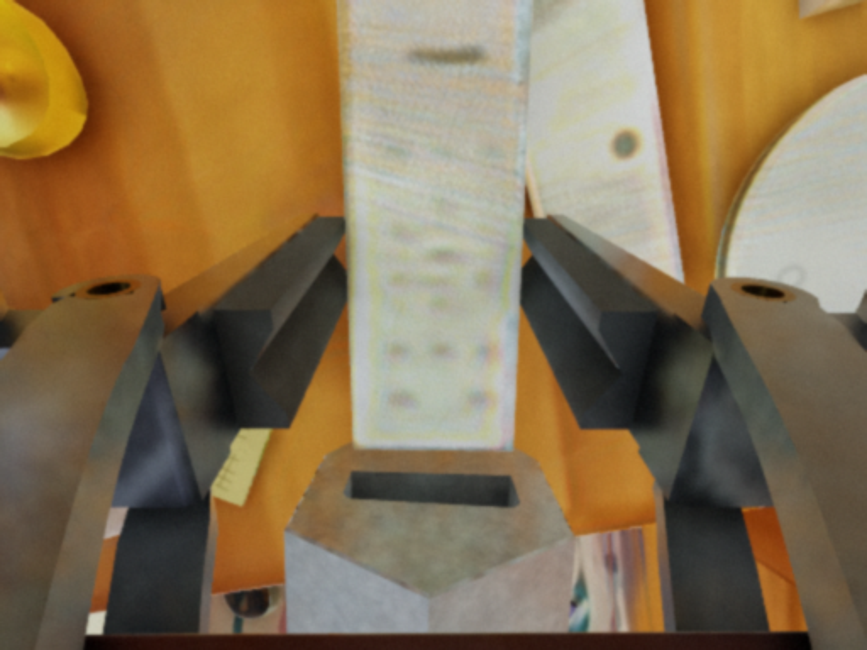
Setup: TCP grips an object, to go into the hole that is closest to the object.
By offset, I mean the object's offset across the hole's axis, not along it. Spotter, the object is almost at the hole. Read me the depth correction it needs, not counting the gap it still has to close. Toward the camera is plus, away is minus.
+8 mm
